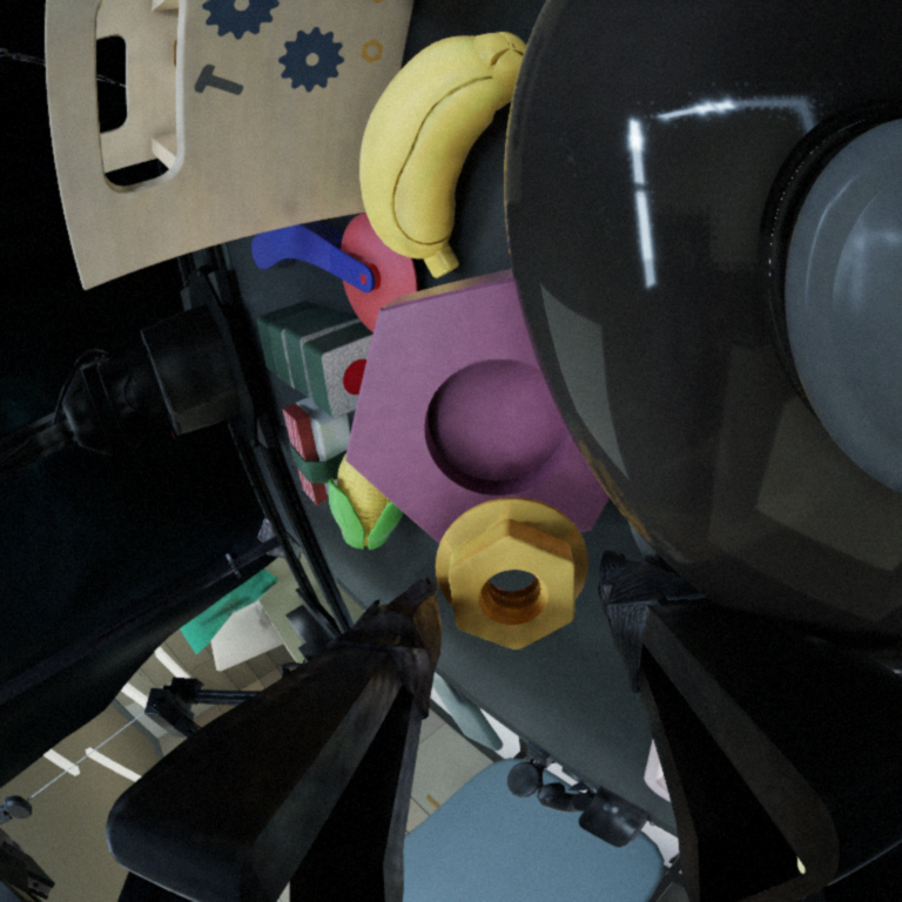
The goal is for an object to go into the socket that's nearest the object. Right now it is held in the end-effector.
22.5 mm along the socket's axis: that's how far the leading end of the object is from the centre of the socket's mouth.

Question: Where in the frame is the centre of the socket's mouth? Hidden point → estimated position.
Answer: (498, 431)

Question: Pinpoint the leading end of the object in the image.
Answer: (512, 566)

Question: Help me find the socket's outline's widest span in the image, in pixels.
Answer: 148 px

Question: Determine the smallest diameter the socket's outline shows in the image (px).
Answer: 135 px

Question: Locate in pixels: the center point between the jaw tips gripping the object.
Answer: (515, 578)

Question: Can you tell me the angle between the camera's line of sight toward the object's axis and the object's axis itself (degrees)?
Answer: 31°

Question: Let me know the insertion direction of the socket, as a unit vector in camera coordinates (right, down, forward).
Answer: [0.06, -0.44, 0.89]

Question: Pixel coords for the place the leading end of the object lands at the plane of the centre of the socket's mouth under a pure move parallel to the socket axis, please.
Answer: (507, 511)

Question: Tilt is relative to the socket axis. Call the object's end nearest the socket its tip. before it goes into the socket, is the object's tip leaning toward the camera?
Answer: no

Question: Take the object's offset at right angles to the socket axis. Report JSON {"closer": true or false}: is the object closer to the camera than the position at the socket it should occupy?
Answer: {"closer": false}
